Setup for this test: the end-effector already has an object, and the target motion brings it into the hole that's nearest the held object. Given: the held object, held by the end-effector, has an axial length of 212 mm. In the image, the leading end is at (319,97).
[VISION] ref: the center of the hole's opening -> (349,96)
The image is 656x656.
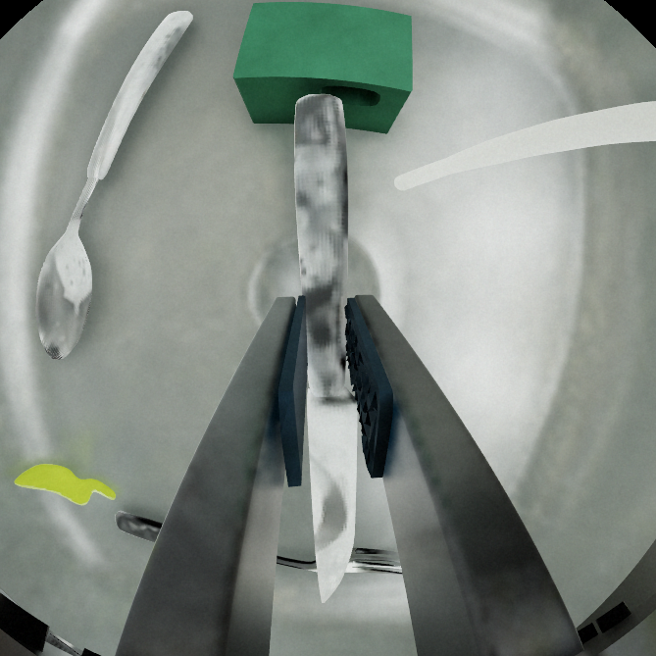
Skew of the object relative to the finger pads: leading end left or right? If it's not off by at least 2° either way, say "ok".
ok
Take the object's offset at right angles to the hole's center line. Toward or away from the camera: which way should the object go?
Away from the camera
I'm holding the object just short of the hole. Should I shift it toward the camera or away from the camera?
I should shift it away from the camera.
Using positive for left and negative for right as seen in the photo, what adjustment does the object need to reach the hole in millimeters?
-10 mm
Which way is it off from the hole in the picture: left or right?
Left
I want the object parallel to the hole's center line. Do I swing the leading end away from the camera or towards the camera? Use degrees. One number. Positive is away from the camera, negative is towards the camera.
-4
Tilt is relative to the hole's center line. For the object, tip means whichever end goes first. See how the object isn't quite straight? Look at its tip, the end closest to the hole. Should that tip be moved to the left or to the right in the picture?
Right
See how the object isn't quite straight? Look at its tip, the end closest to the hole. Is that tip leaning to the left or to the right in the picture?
Left
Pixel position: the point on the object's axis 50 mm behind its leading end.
(322,232)
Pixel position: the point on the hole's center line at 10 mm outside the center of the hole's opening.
(347,118)
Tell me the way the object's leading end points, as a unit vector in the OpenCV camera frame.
[-0.02, -0.98, -0.19]
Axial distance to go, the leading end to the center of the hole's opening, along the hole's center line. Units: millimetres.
3 mm
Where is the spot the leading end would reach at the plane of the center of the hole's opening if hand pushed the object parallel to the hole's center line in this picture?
(319,90)
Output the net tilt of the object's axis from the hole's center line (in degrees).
8°
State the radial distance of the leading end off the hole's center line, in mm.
10 mm
